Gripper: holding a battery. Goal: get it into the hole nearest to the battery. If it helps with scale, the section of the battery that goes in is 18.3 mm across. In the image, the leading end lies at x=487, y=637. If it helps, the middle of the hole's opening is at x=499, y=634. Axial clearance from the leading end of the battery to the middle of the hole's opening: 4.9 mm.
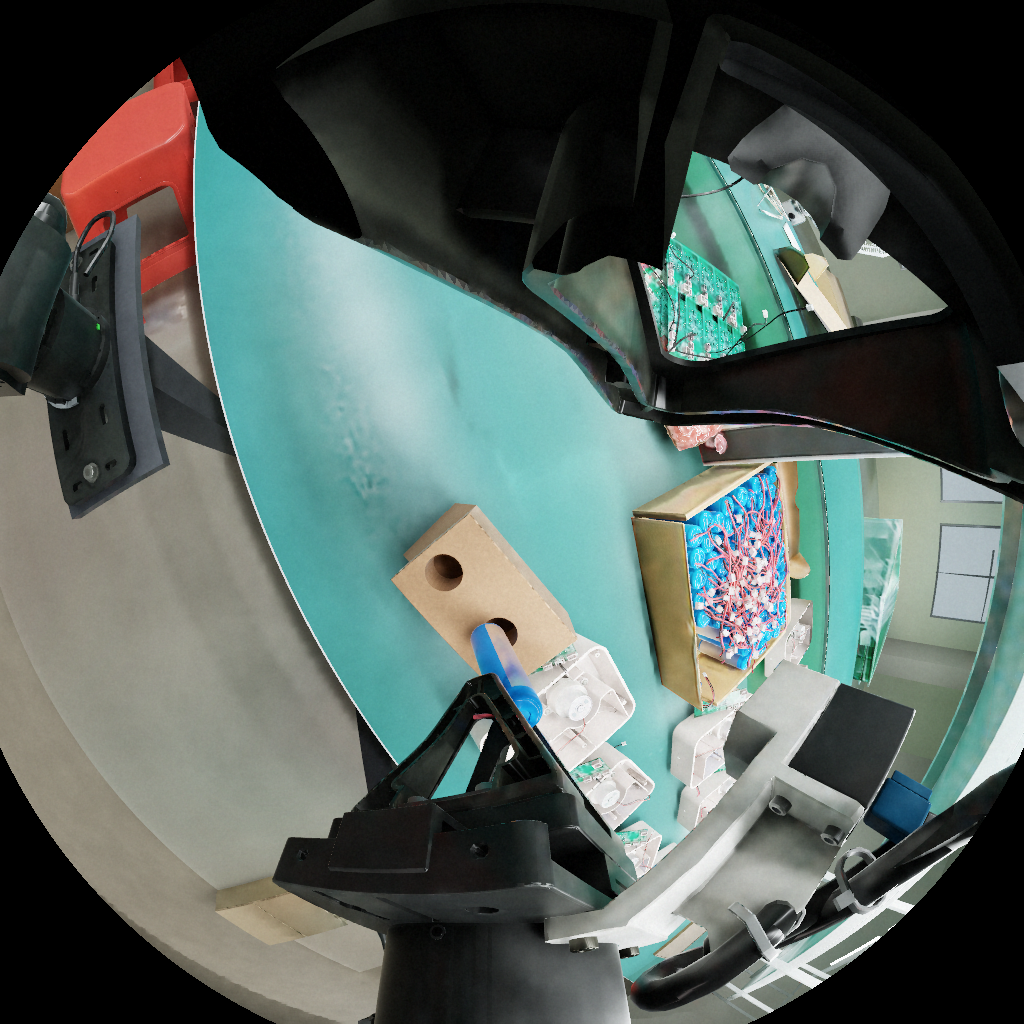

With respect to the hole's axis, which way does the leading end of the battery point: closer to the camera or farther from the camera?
closer
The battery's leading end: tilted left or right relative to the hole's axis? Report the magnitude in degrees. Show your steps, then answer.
Leading end at x=487, y=637
50 mm back along its center line: x=511, y=693
If it were straight, that would be at x=480, y=688
The difference has a component of 31.3 px right
At about 2.46 px/mm, that's 31.3 / 2.46 = 12.7 mm
Its rear end leans asin(12.7 / 50) = 15° that way, so its leading end points left
So: left, 15°
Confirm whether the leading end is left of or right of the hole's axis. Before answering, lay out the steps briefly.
Leading end at x=487, y=637, hole at x=499, y=634
Gap along the axis ≈ 4.9 mm
Pushed straight in, it lands at x=487, y=633
Its miss has a component of 11.3 px left
Scale that way ≈ 1.87 px/mm
Offset = 11.3 / 1.87 = 6.0 mm
So: left
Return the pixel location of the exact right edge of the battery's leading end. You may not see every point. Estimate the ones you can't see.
x=504, y=637
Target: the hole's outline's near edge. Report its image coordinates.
x=500, y=617
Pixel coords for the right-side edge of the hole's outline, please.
x=517, y=636
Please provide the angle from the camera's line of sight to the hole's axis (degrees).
25°
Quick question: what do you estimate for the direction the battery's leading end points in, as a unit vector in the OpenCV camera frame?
[-0.25, -0.18, 0.95]
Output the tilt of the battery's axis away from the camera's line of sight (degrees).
31°
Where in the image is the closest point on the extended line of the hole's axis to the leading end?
x=498, y=638
